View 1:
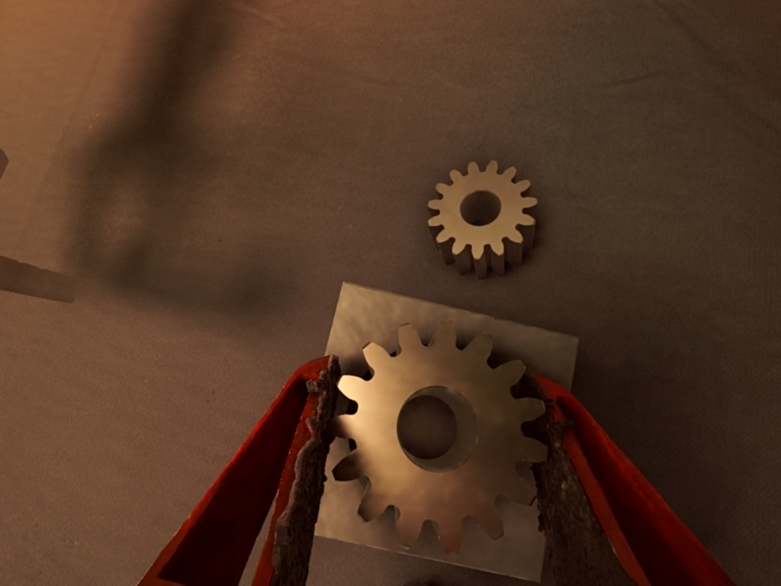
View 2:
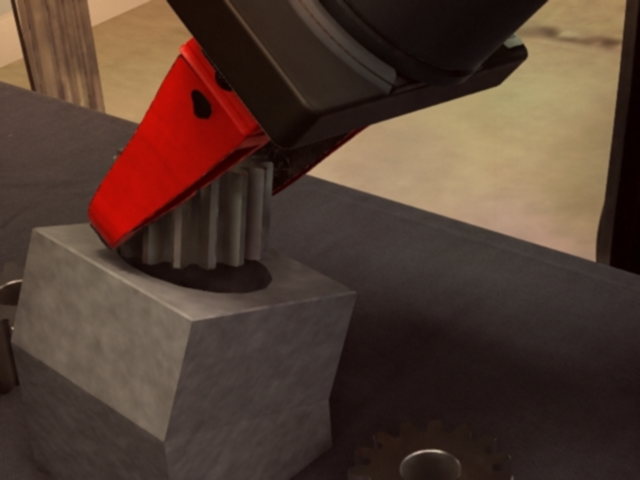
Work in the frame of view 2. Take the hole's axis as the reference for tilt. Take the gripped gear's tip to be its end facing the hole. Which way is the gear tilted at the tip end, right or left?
Right
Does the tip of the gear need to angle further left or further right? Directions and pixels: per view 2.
Further left
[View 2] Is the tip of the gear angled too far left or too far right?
Too far right
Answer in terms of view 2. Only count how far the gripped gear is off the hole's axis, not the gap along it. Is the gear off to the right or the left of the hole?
It's off to the left.
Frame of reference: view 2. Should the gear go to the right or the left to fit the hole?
It should go to the right.
